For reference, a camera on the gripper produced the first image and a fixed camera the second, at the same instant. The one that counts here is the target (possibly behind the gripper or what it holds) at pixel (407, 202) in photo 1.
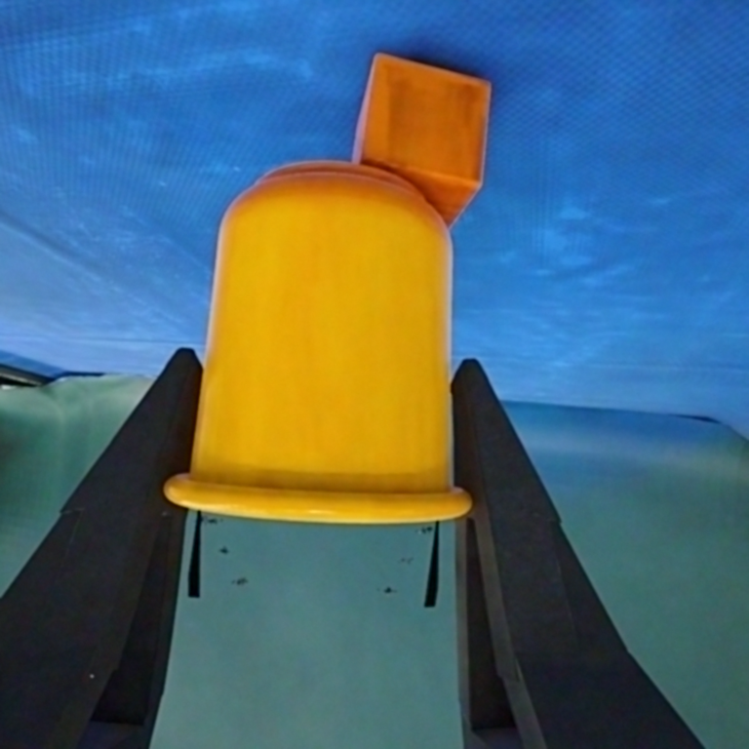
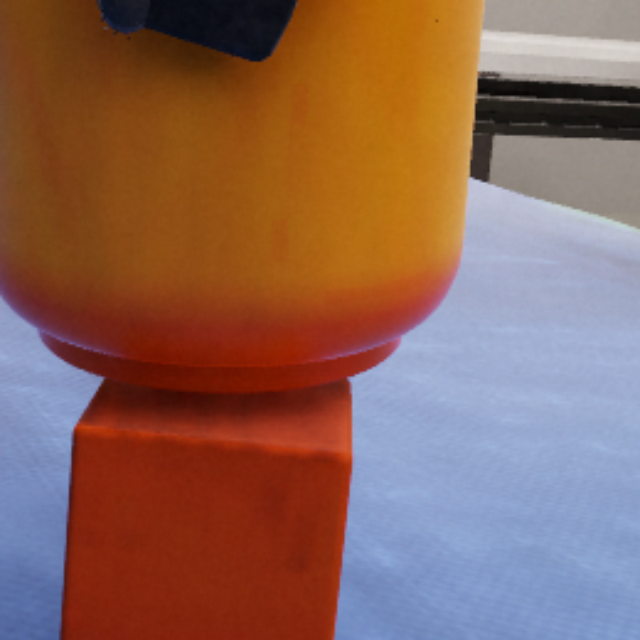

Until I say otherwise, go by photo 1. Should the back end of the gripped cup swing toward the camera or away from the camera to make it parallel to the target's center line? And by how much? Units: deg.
Toward, 4°
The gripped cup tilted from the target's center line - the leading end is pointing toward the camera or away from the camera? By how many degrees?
Toward, 4°
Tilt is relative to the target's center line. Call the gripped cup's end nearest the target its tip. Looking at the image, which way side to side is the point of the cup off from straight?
Left
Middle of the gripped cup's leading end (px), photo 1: (340, 205)
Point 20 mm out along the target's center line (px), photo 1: (397, 287)
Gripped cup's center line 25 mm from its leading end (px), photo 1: (333, 316)
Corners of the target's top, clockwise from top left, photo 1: (359, 158), (484, 185), (445, 237), (342, 216)
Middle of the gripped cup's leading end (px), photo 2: (219, 329)
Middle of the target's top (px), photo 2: (223, 398)
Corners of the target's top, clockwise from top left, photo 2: (114, 350), (354, 374), (356, 455), (68, 425)
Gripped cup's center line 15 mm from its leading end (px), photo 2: (222, 190)
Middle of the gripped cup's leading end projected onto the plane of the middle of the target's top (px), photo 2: (217, 357)
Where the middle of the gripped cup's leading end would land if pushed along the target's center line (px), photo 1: (342, 193)
